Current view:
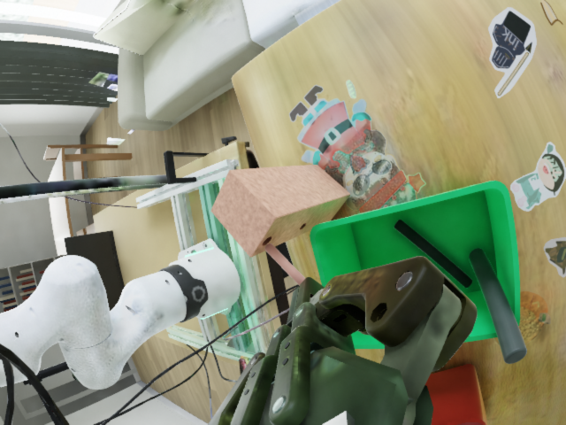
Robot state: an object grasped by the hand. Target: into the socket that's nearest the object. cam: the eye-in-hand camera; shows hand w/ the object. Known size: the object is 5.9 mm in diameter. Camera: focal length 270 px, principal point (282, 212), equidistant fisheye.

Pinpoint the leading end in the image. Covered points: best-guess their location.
(266, 245)

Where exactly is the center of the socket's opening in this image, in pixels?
(267, 241)

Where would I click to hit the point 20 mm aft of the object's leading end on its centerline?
(287, 267)

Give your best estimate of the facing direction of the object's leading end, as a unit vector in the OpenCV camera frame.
[-0.68, -0.65, 0.35]

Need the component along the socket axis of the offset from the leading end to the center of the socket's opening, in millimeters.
1.5

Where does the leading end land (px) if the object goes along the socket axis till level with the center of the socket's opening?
(265, 243)

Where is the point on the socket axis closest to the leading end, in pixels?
(268, 242)

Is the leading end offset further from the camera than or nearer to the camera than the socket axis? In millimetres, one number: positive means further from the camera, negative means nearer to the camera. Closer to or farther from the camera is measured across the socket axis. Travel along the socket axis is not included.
1.8
